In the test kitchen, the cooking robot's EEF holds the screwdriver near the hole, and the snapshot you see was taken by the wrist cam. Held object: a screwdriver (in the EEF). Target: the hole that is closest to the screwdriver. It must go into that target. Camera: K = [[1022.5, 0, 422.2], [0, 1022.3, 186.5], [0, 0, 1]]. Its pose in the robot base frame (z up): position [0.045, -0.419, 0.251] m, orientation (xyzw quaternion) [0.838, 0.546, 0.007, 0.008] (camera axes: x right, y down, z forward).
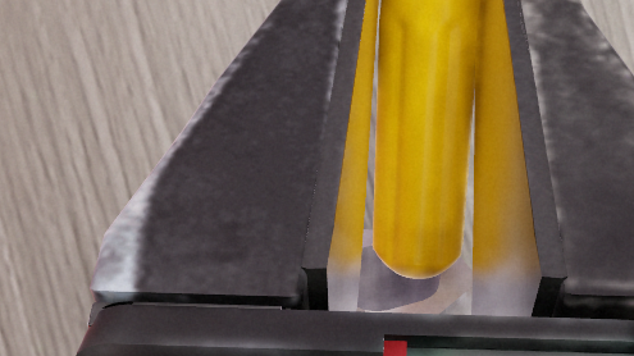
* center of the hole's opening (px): [384, 274]
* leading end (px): [416, 272]
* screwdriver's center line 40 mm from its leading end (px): [427, 60]
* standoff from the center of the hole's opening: 3 mm
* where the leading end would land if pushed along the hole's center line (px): [417, 284]

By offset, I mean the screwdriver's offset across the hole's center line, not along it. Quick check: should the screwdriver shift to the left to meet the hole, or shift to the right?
It should shift to the left.

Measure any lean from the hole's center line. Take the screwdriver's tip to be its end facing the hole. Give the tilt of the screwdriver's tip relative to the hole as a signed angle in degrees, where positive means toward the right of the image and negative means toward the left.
-4.0°

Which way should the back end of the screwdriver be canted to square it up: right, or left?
It should be canted left.

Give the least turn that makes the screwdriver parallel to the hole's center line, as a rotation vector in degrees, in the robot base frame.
[3, 3, 3]

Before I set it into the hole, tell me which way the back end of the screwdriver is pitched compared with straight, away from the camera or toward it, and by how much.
Away from the camera by 3.7°

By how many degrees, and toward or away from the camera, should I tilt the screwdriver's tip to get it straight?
3.7 degrees, away from the camera.

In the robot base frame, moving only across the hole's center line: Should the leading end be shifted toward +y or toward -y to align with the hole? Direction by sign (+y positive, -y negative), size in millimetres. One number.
-5

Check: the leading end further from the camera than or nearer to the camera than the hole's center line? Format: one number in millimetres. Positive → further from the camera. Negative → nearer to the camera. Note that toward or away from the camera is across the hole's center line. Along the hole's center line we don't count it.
-4

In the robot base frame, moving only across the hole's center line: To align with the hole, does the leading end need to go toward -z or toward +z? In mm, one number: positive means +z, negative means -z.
-3

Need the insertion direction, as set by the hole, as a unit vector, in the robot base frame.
[0.81, -0.34, -0.47]
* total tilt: 5.4 degrees
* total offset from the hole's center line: 7 mm
